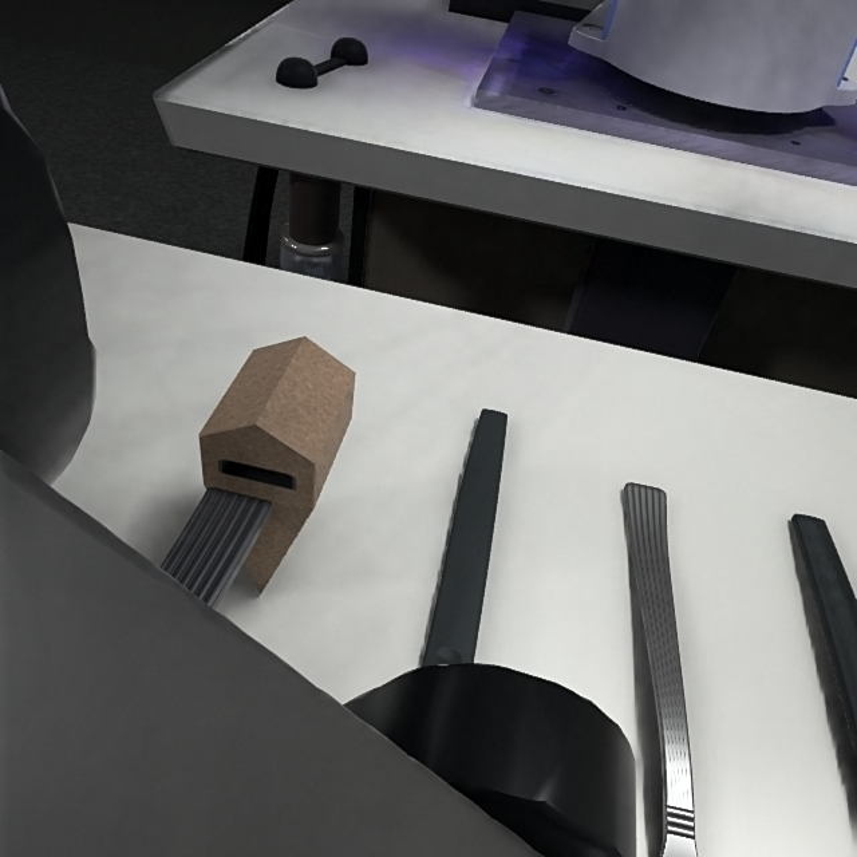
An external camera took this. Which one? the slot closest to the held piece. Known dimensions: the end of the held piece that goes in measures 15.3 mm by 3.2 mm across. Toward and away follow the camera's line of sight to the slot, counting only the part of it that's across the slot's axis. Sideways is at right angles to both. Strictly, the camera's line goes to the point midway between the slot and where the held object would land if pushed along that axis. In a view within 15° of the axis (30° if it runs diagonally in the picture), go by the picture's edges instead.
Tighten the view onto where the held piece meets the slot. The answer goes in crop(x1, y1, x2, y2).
crop(170, 420, 400, 650)
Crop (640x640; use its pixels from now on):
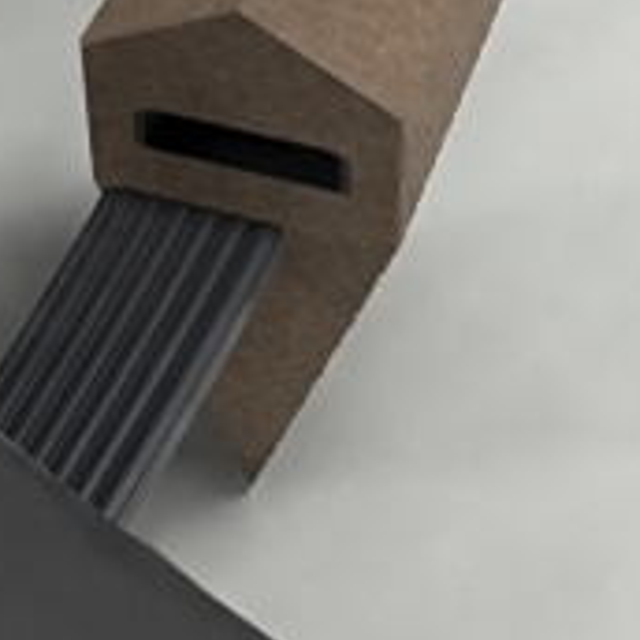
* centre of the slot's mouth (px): [241, 150]
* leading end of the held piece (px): [201, 207]
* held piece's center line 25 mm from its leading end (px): [57, 442]
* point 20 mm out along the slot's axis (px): [145, 336]

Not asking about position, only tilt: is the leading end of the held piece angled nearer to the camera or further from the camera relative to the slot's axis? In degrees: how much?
further, 1°

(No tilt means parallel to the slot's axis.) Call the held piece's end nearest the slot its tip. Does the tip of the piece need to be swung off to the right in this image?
No.

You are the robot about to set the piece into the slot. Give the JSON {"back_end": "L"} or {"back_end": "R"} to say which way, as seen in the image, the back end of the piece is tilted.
{"back_end": "L"}

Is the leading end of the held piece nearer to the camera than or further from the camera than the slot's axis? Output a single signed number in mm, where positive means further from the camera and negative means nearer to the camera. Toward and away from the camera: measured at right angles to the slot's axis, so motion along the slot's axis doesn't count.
4.0

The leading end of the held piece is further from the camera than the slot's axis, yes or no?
yes
